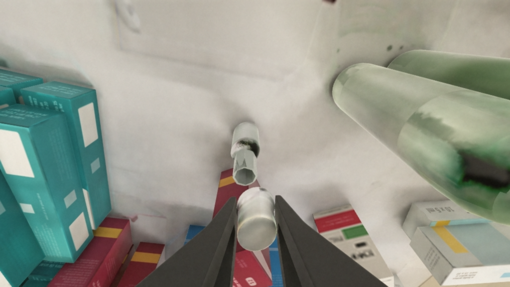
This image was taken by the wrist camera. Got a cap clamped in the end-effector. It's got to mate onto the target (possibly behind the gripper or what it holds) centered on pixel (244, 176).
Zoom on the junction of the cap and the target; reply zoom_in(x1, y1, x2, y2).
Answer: zoom_in(190, 117, 360, 287)
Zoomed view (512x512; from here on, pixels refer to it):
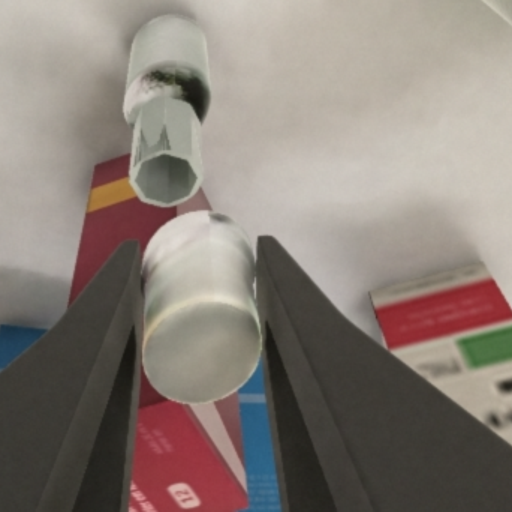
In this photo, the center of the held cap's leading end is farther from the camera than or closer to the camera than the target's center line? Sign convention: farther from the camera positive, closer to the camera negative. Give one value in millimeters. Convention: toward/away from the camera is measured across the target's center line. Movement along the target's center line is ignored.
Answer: 0.0
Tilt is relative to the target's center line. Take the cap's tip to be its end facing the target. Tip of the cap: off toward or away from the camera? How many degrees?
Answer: Away, 18°
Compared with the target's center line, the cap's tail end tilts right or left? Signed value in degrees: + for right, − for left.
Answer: 0
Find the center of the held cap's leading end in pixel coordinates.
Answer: (197, 259)
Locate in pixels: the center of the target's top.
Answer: (165, 179)
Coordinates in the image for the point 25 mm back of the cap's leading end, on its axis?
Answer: (201, 336)
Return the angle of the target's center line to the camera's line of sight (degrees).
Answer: 38°
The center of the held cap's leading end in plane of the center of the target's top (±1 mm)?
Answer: no
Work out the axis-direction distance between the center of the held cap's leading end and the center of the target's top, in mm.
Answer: 25.3 mm
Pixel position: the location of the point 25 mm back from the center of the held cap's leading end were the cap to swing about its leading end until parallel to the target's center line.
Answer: (201, 374)
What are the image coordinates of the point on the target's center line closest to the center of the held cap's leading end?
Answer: (163, 259)
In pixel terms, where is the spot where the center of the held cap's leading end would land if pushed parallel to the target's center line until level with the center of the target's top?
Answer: (193, 178)
